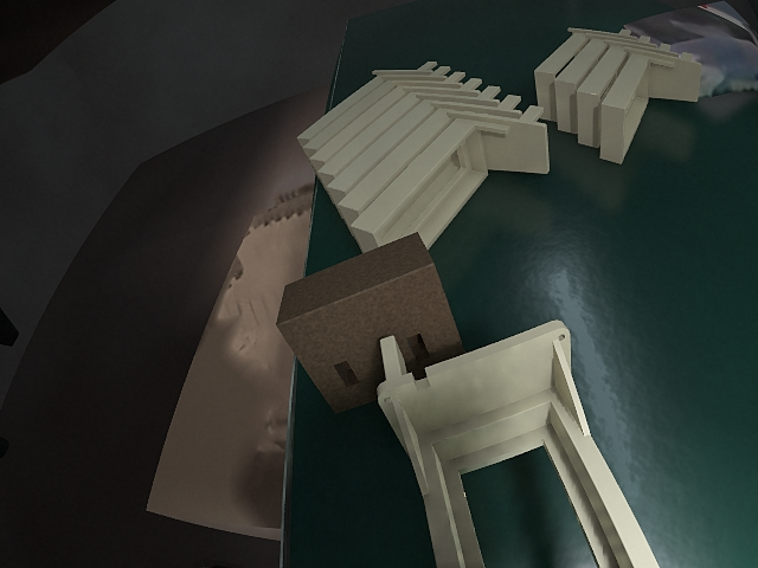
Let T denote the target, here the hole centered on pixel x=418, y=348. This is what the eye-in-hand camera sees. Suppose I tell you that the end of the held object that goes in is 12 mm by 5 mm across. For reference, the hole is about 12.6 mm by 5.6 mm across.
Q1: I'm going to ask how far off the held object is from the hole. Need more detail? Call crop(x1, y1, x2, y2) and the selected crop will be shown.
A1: crop(270, 280, 450, 460)
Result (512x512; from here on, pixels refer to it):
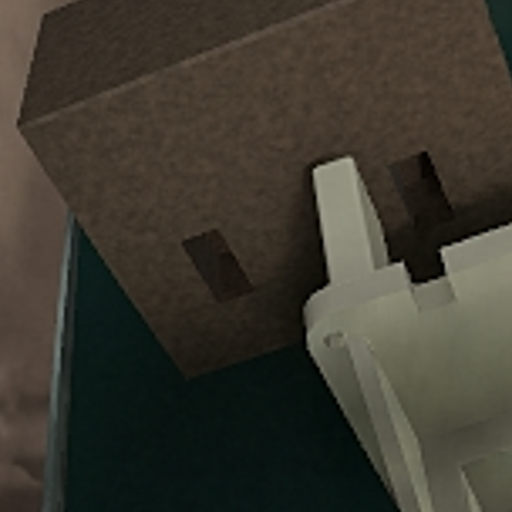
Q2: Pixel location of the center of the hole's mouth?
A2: (421, 192)
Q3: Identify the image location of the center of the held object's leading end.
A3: (346, 196)
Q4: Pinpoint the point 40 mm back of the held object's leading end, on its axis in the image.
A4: (397, 464)
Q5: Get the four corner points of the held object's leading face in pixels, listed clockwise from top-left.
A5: (310, 166), (351, 153), (381, 224), (343, 237)
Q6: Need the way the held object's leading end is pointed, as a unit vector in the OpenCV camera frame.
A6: [-0.09, -0.50, 0.86]
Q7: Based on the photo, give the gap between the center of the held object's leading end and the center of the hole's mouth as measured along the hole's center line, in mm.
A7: 10 mm
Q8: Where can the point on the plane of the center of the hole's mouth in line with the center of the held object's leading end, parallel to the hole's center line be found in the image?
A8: (337, 149)
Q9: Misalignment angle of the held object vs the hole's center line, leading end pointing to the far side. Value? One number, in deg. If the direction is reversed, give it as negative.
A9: -2
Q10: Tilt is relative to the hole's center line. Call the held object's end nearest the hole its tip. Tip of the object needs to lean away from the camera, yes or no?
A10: Yes
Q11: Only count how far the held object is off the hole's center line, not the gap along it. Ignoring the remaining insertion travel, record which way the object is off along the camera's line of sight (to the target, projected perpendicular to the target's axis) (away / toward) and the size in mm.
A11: Toward, 10 mm
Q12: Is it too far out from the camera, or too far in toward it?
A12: Too far in toward the camera, 10 mm.
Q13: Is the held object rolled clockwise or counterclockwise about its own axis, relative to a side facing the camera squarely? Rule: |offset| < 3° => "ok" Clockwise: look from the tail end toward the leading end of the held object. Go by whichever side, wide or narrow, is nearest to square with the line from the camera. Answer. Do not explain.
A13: counterclockwise
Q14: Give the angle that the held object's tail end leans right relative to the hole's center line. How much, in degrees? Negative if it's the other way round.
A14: -1
